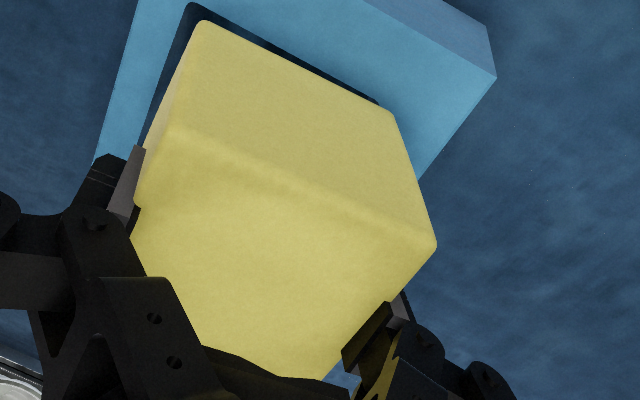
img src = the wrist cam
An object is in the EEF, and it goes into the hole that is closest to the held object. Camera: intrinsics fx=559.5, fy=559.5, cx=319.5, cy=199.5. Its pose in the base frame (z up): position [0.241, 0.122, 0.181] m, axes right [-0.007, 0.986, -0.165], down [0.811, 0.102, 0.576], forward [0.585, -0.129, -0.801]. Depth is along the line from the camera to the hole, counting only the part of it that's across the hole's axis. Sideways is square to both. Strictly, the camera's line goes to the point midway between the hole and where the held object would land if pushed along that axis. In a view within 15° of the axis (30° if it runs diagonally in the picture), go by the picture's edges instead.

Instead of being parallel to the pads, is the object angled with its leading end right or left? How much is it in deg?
0 degrees
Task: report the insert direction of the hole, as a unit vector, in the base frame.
[0.00, 0.00, -1.00]
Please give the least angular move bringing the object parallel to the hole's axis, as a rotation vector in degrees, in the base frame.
[12, 0, 0]
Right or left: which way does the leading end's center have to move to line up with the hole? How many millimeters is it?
5.5 mm left
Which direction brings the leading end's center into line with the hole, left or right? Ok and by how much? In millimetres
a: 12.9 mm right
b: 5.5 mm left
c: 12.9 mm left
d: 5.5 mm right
b
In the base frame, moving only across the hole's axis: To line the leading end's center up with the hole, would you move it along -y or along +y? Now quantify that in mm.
5.8 mm -y
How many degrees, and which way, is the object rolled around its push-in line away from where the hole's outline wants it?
2° clockwise.
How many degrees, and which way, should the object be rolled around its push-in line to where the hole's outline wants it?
2° counterclockwise.
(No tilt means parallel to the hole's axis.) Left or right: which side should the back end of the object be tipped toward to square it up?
Left
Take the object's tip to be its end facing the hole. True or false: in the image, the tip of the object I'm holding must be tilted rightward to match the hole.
True
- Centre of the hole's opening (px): (247, 133)
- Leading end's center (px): (256, 149)
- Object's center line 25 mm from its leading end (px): (253, 190)
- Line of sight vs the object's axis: 31 degrees
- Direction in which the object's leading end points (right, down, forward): [-0.05, -0.59, 0.81]
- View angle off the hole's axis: 33 degrees
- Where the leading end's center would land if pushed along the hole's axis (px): (263, 136)
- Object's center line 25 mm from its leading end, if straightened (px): (236, 189)
